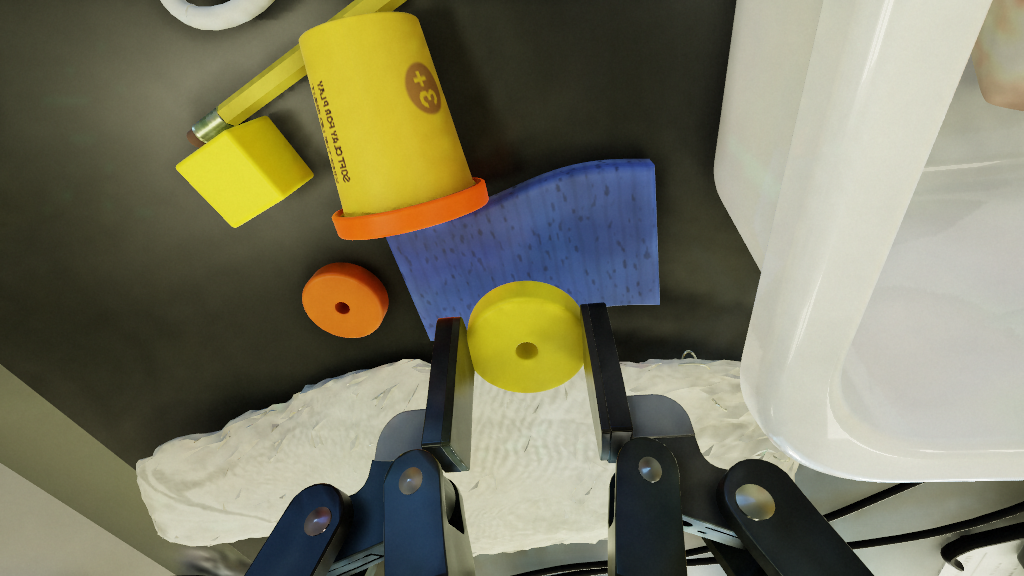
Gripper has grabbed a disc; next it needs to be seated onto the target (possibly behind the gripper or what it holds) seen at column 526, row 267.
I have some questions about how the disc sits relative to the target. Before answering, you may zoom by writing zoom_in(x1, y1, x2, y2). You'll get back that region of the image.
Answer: zoom_in(260, 10, 730, 480)
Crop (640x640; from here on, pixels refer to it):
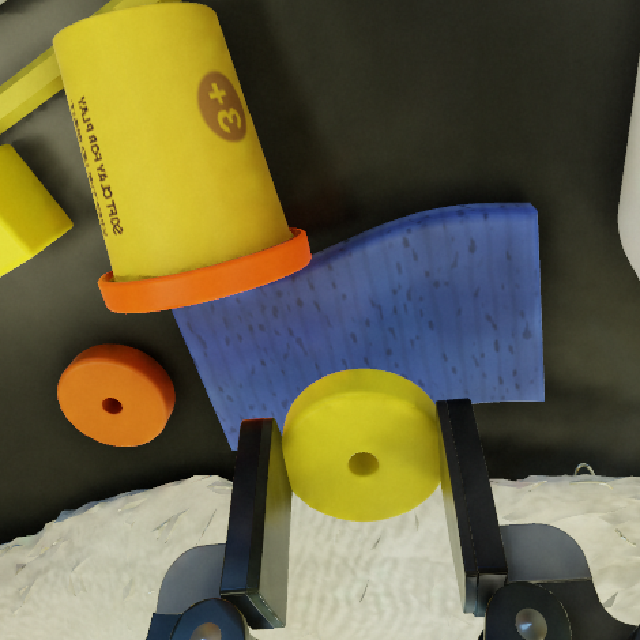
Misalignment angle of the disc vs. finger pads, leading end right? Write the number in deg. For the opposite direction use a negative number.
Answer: 1
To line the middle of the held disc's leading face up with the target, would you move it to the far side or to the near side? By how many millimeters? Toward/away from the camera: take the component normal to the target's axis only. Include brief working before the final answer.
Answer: Leading end at x=363, y=433, target at x=362, y=350
Gap along the axis ≈ 45.6 mm
Pushed straight on, it lands at x=363, y=337
Its miss has a component of 13.4 px to the near side
Scale that way ≈ 2.9 px/mm
Offset = 13.4 / 2.9 = 4.6 mm
So: Far side, 4.6 mm
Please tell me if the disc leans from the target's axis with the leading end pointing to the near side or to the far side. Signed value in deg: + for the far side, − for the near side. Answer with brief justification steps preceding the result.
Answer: If it were straight, the disc would be seen about 39° from end-on
It's seen about 38° from end-on
Its back end leans 39 - 38 = 1° to the near side, so its leading end points to the far side
So: 1
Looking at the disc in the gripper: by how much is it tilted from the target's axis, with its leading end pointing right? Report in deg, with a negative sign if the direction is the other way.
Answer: -1
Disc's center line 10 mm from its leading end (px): x=363, y=462
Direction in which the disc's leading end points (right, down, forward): [0.02, -0.54, 0.84]
